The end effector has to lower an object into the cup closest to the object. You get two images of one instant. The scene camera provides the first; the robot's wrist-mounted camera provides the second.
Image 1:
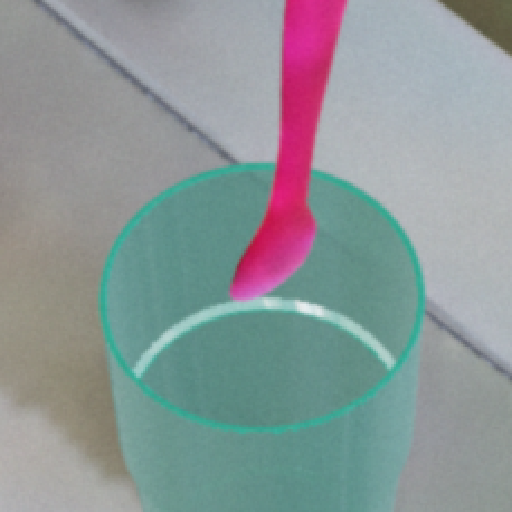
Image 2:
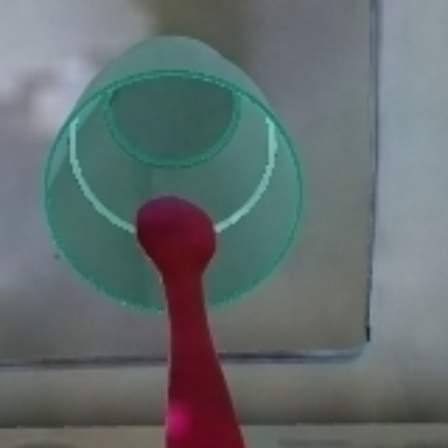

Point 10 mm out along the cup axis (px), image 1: (261, 273)
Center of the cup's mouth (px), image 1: (261, 294)
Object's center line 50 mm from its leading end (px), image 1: (281, 191)
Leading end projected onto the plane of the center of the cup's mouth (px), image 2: (172, 197)
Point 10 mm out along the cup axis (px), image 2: (173, 207)
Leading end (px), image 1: (261, 292)
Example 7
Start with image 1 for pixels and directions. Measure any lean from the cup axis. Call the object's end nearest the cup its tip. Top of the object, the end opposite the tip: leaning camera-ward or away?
Camera-ward
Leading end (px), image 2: (172, 198)
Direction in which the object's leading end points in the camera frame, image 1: [-0.07, 0.52, 0.85]
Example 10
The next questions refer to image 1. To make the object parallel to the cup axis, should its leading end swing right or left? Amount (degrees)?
Right, 7°
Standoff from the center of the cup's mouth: 1 mm
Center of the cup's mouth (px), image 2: (173, 197)
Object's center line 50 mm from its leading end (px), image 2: (183, 276)
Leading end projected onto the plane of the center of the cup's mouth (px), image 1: (261, 294)
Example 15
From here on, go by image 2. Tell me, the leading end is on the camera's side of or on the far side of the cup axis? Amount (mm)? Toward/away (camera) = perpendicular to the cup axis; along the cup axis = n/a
0 mm
